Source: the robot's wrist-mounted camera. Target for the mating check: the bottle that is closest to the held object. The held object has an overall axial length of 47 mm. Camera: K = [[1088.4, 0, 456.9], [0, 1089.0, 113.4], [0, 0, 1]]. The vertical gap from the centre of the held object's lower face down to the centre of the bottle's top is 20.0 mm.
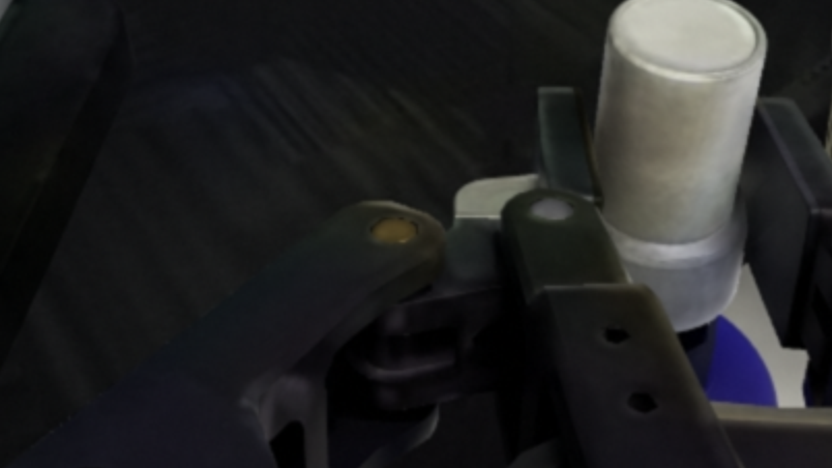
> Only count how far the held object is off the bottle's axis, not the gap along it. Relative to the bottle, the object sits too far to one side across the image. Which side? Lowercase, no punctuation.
left

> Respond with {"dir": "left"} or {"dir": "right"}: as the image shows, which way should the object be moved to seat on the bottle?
{"dir": "right"}

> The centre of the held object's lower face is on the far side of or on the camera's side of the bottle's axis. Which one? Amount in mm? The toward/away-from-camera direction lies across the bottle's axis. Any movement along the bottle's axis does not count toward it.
Camera's side, 7.3 mm

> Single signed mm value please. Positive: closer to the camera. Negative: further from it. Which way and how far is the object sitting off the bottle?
7.3

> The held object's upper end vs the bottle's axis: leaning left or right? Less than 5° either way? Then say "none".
none

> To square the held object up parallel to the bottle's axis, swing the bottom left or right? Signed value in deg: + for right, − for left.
1
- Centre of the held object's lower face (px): [647, 264]
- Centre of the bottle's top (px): [655, 314]
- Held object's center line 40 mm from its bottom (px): [681, 69]
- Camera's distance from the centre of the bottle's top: 20.2 cm
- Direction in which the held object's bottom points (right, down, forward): [-0.01, 0.77, 0.64]
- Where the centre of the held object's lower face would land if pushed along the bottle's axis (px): [635, 343]
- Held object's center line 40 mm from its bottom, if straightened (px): [676, 69]
